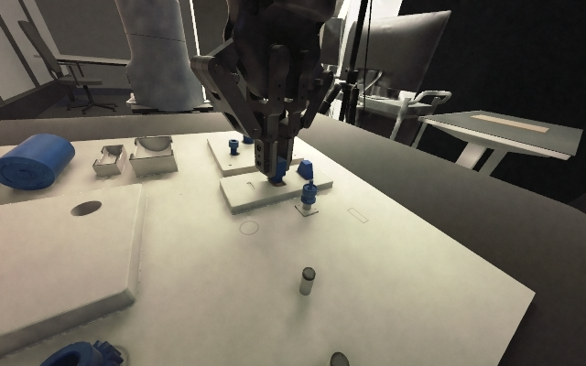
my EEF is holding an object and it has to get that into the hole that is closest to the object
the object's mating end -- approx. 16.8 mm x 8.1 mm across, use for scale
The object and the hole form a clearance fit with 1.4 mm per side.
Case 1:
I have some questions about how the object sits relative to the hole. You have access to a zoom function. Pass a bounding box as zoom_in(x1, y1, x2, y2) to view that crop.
zoom_in(220, 120, 320, 220)
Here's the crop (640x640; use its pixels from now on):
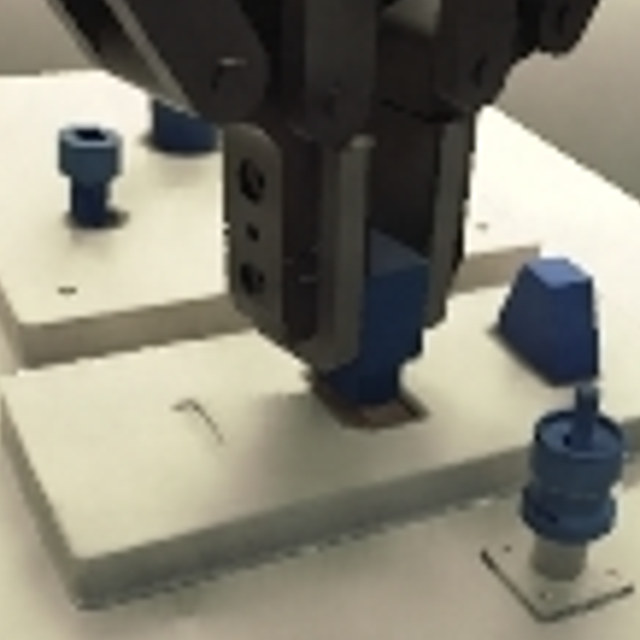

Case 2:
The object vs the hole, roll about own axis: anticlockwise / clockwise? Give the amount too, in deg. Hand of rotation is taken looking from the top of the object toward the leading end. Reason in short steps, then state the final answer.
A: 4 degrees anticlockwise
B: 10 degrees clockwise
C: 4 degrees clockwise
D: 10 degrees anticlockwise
Across its leading end, its midline runs from (333, 390) to (371, 377)
Matched to the hole, that would run from (331, 388) to (373, 379)
So it's rolled about 10° anticlockwise
Answer: D

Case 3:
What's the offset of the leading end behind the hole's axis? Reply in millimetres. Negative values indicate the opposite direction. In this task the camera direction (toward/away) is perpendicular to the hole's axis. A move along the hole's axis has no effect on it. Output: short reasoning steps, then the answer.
Leading end at (352, 384), hole at (360, 391)
Gap along the axis ≈ 0.7 mm
Pushed straight in, it lands at (352, 387)
Its miss has a component of 3.5 px away from the viewer
Scale that way ≈ 3.14 px/mm
Offset = 3.5 / 3.14 = 1.1 mm
Answer: +1.1
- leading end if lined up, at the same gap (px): (361, 388)
